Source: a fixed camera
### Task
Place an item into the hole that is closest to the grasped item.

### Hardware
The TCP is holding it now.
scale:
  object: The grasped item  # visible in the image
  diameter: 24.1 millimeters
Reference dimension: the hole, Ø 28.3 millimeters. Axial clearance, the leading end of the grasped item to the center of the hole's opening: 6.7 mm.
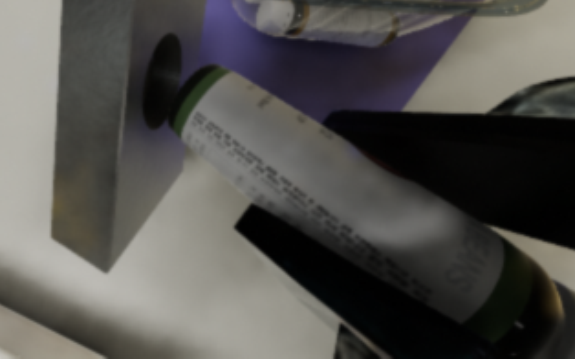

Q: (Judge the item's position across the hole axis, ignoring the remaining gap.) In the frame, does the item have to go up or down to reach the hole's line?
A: It has to go up in the frame.
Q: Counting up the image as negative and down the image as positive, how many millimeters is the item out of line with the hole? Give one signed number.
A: +1.9 mm
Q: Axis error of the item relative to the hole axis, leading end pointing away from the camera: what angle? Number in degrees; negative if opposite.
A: 7
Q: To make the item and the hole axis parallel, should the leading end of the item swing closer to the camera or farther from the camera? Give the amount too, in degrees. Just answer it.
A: closer, 7°
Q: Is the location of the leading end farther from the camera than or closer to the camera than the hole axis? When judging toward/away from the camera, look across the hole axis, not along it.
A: farther
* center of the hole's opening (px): (164, 81)
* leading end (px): (190, 93)
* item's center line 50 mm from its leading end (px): (393, 243)
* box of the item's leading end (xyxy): [164, 60, 215, 124]
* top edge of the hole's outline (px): (174, 34)
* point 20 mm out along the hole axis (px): (238, 97)
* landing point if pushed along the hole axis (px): (169, 89)
